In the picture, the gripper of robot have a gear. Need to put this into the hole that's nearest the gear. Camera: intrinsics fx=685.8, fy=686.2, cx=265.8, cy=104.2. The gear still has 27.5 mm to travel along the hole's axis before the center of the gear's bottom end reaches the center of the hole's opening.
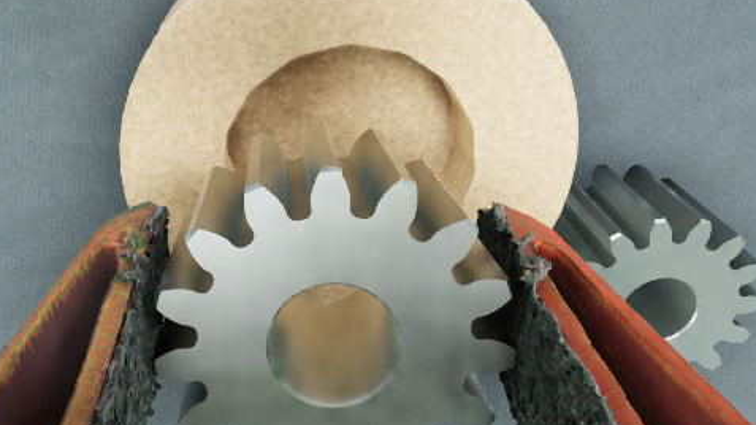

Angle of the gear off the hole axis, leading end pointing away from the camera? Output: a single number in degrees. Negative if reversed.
10
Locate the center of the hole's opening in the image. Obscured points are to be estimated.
x=349, y=166
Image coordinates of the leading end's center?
x=319, y=256
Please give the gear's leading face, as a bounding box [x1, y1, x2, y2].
[181, 120, 460, 383]
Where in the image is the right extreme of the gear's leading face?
x=459, y=228
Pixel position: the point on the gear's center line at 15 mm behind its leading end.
x=327, y=304
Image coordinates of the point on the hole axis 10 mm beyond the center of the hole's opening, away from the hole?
x=356, y=192
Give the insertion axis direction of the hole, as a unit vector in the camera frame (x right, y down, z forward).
[-0.01, -0.35, 0.94]
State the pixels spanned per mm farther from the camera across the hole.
4.8
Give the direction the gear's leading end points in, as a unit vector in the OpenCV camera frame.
[0.01, -0.19, 0.98]
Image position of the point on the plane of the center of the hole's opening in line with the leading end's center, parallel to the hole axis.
x=307, y=174
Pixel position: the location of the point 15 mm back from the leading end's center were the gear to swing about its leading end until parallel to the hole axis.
x=329, y=321
